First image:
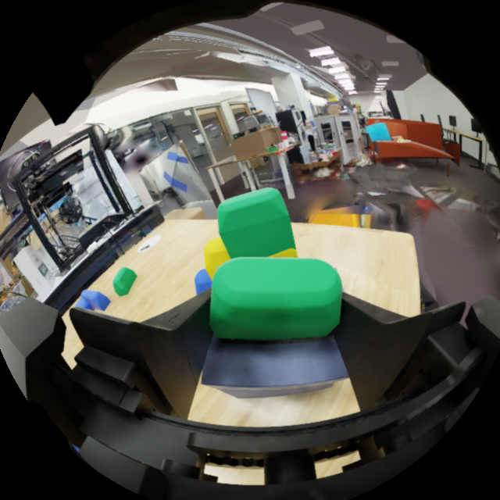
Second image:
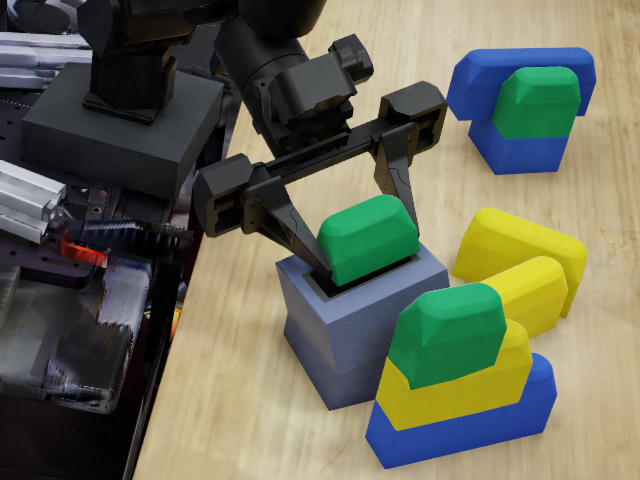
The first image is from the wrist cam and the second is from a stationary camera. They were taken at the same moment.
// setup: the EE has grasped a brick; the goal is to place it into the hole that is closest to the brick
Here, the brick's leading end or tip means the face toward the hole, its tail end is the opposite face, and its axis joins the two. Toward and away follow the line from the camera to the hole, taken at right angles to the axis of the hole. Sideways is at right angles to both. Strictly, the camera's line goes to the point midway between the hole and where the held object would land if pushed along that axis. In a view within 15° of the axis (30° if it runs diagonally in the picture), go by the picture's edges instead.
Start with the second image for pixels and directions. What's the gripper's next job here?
Shift the brick 7.3 mm left and 3.8 mm toward the camera. Then slide it straight in.

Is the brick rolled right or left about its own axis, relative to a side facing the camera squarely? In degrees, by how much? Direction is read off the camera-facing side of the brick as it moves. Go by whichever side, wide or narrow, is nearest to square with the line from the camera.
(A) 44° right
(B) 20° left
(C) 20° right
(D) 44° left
C

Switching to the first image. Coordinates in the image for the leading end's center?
[272, 314]

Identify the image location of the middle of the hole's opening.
[284, 314]

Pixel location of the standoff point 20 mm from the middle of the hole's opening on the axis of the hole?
[290, 298]

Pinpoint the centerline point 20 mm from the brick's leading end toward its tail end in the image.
[276, 297]

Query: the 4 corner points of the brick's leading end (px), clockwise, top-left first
[221, 290], [318, 290], [327, 335], [215, 337]

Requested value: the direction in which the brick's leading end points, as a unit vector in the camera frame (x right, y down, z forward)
[0.01, 0.70, 0.72]

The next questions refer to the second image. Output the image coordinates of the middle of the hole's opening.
[360, 267]

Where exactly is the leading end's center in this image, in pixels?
[369, 257]

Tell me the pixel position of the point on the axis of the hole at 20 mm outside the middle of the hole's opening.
[355, 244]

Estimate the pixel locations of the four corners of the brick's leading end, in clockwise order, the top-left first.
[318, 264], [399, 229], [421, 250], [338, 287]

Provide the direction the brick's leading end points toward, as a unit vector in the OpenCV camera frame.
[0.18, 0.80, 0.58]

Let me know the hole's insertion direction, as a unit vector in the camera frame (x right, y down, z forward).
[0.18, 0.78, 0.60]

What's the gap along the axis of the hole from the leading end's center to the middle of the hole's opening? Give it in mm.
3.6 mm

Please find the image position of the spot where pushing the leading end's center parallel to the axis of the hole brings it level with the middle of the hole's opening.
[370, 261]

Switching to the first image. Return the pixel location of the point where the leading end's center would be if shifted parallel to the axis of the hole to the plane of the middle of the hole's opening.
[271, 316]
